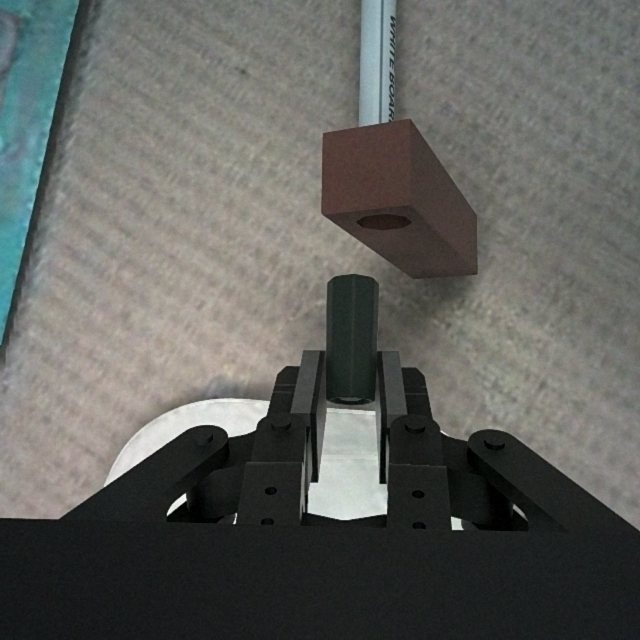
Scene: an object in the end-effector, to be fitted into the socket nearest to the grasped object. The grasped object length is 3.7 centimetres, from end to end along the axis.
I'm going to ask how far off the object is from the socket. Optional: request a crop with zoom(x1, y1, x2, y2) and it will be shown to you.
zoom(220, 140, 510, 430)
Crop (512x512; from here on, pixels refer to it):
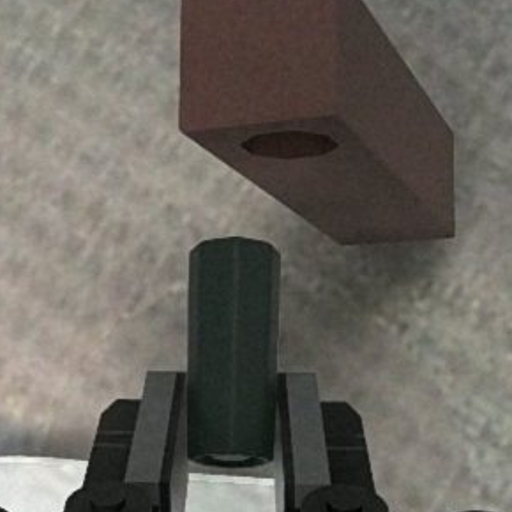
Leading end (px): [234, 252]
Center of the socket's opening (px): [289, 145]
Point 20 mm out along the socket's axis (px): [288, 257]
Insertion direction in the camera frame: [0.02, -0.99, 0.15]
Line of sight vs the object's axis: 69.2°
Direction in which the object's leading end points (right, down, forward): [0.03, -0.95, 0.30]
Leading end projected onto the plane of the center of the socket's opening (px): [236, 145]
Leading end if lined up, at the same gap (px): [288, 253]

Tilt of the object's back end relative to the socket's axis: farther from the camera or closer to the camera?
Closer

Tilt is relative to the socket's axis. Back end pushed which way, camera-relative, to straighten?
Away from the camera.
